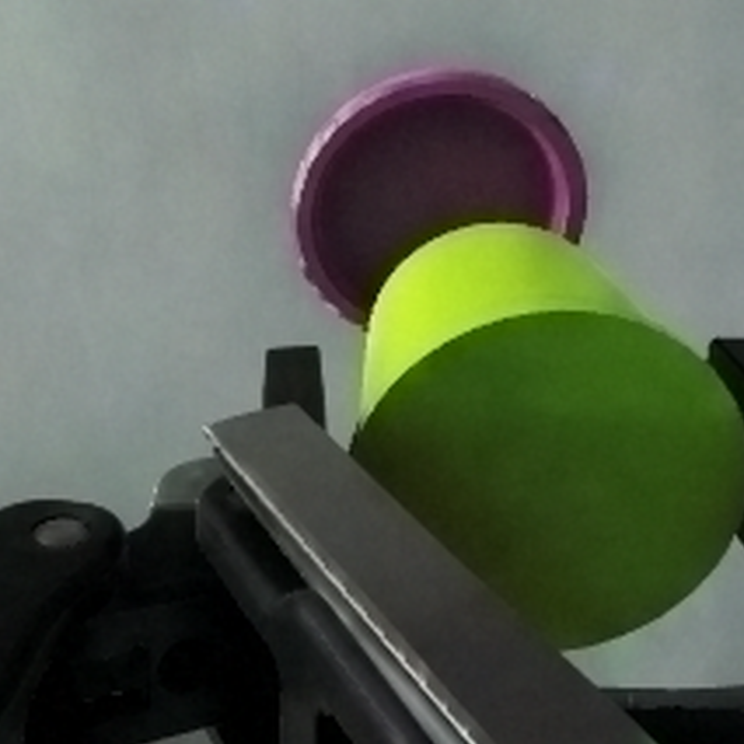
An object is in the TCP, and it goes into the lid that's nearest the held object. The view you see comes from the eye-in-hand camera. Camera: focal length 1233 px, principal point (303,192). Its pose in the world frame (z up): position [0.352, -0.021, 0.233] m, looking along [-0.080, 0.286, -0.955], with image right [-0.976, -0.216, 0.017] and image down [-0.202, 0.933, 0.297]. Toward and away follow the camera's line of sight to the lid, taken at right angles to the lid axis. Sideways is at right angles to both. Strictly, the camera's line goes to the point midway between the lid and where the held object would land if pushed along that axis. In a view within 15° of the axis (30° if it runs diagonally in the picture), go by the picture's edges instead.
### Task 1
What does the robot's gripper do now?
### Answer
Shift the object 11.4 mm to the near side. Then slide it straight in.

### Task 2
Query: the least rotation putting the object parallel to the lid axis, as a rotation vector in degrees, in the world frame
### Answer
[-1, 1, 0]

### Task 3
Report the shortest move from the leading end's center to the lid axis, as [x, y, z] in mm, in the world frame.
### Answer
[7.2, -8.9, 0.0]

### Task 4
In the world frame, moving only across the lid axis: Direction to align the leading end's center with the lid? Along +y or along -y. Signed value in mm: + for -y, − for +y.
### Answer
8.9

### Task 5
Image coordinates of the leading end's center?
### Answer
(491,331)

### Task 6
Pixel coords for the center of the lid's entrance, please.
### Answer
(439,213)

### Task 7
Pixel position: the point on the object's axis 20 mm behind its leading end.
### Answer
(518,387)

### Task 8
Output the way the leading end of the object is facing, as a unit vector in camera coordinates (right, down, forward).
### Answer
[-0.04, -0.28, 0.96]

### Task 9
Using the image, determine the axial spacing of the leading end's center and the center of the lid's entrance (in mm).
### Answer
26.3

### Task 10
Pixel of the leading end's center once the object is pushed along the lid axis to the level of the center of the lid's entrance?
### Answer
(466,269)

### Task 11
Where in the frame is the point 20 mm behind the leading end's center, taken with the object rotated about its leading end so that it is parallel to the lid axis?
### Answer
(515,390)

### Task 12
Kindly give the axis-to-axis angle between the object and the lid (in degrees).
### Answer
1.6
